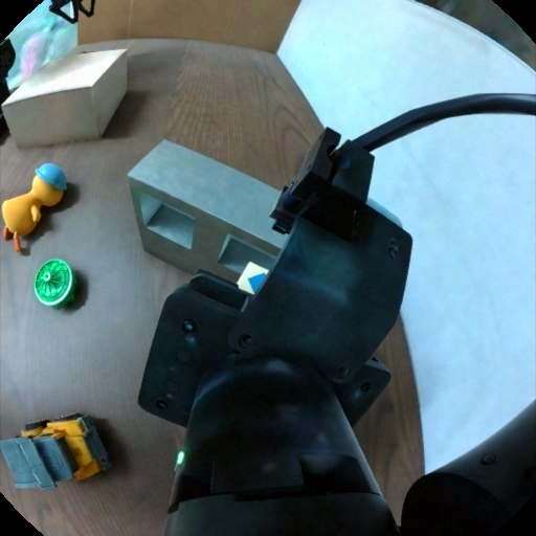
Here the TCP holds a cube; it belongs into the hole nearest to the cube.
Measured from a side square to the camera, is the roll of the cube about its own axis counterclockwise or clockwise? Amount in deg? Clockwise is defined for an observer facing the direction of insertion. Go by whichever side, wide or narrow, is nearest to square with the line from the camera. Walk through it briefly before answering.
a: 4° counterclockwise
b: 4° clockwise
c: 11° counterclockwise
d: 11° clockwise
Across its leading end, its midline runs from [242, 273] to [299, 299]
Square to the camera, that would run from [241, 276] to [301, 297]
So it's rolled about 11° clockwise
=> d

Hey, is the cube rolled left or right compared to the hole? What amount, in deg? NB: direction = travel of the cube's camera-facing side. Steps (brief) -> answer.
Across its leading end, its midline runs from [242, 273] to [299, 299]
Matched to the hole, that would run from [242, 273] to [298, 299]
So it's rolled about 1° left
=> 1° left

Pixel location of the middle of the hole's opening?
[250, 263]

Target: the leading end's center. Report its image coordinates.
[271, 287]

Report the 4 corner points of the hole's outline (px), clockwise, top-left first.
[227, 233], [291, 264], [268, 287], [217, 262]

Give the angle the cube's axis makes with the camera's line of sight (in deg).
66

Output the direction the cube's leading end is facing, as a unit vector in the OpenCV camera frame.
[0.32, -0.83, 0.46]

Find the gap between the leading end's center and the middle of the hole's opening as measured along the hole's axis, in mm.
13.5
